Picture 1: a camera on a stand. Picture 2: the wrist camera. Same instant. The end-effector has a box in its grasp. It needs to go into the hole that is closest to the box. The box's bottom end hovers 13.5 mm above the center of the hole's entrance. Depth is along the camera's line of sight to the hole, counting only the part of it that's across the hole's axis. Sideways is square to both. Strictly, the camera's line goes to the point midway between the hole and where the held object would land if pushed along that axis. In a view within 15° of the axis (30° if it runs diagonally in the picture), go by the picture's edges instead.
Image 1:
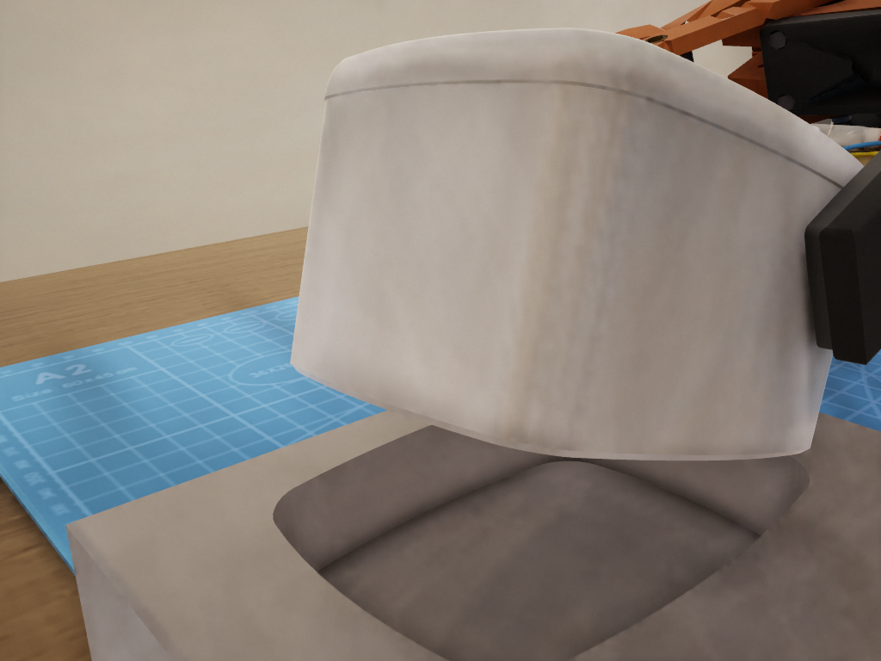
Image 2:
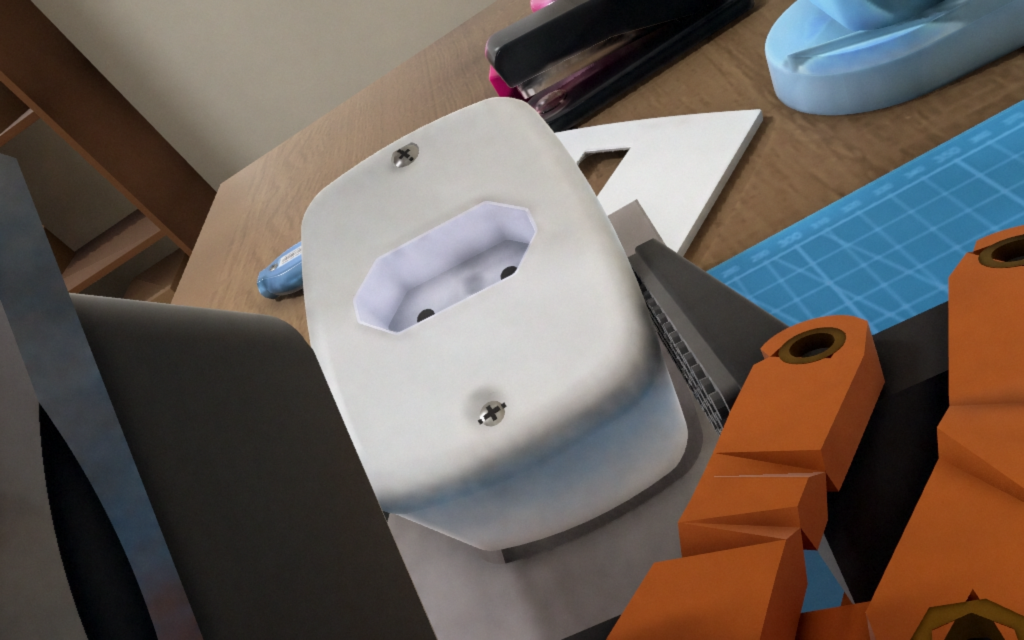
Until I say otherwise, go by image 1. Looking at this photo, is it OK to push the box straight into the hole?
No. Tilt the box's top 9° to the left and 17° nearer to the camera, pivoting on its lower end. Shift the box 0.14 cm to the left and 0.07 cm nearer to the camera. Then guide it straight in.
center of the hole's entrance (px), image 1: [547, 487]
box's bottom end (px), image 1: [558, 410]
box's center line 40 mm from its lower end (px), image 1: [605, 160]
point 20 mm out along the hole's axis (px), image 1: [549, 374]
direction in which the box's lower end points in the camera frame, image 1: [-0.18, 0.98, 0.06]
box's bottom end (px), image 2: [527, 369]
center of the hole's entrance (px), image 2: [554, 397]
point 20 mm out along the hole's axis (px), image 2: [515, 347]
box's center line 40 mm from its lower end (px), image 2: [458, 285]
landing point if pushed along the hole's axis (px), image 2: [553, 402]
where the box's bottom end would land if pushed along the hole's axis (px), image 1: [556, 485]

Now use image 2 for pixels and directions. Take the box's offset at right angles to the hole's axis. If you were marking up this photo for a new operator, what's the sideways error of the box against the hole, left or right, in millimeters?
Left, 0.9 mm

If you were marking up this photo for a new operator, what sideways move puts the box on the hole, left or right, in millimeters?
Right, 0.9 mm
